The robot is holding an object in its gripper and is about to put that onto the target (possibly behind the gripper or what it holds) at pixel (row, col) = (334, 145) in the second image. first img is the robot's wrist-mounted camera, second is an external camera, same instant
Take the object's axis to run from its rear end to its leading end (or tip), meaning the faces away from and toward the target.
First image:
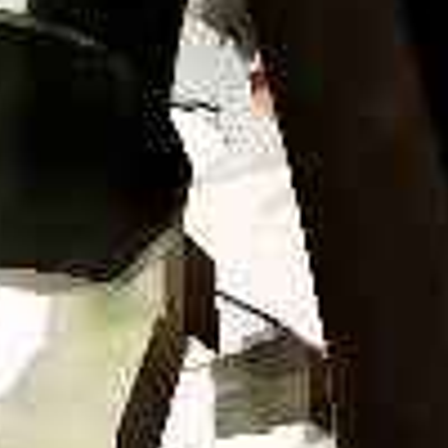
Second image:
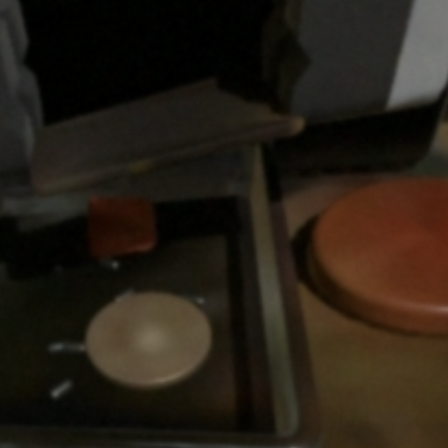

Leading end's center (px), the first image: [190, 308]
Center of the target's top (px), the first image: [166, 144]
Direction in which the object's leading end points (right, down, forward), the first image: [-0.06, -0.82, 0.57]
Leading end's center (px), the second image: [148, 141]
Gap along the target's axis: 32.0 mm
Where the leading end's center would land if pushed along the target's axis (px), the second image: [163, 317]
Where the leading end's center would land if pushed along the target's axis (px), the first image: [191, 147]

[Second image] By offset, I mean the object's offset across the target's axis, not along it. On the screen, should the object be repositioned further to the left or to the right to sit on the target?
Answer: It should be repositioned further to the left.

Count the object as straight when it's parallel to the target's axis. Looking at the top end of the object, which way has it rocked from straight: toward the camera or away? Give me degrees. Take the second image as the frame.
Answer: Away from the camera, 2°

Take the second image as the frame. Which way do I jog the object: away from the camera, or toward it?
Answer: toward

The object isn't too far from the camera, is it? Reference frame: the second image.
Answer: Yes, it is.
